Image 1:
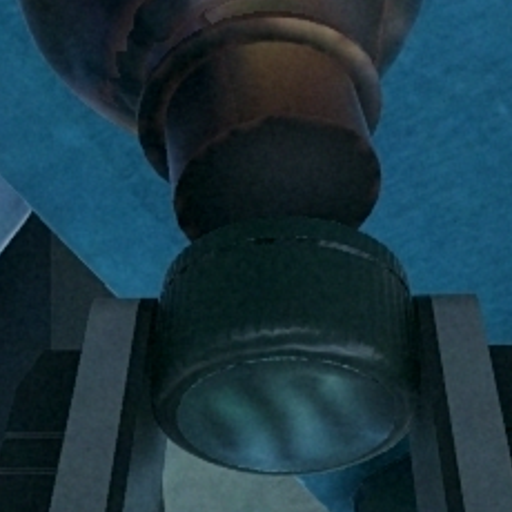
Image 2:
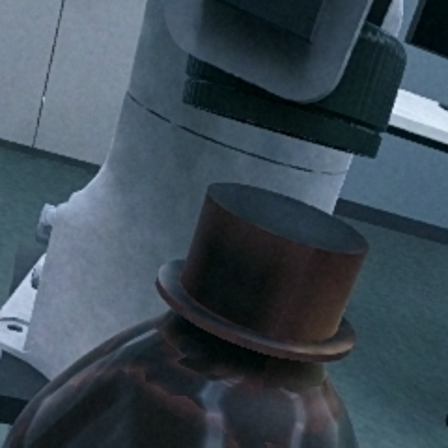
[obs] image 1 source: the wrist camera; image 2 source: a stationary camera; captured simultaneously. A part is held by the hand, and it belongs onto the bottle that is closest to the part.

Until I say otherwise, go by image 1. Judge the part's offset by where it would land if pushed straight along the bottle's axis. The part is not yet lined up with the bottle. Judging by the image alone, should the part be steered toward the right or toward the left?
Toward the right

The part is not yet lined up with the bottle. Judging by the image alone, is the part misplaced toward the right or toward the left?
Toward the left

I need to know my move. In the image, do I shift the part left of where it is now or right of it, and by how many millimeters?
Right of it, 2 mm

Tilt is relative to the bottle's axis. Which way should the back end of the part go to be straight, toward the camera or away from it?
Toward the camera, by 4°.

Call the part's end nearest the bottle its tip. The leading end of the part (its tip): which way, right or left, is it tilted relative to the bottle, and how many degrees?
Right, 10°

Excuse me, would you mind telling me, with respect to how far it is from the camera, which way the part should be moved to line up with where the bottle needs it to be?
Nearer the camera
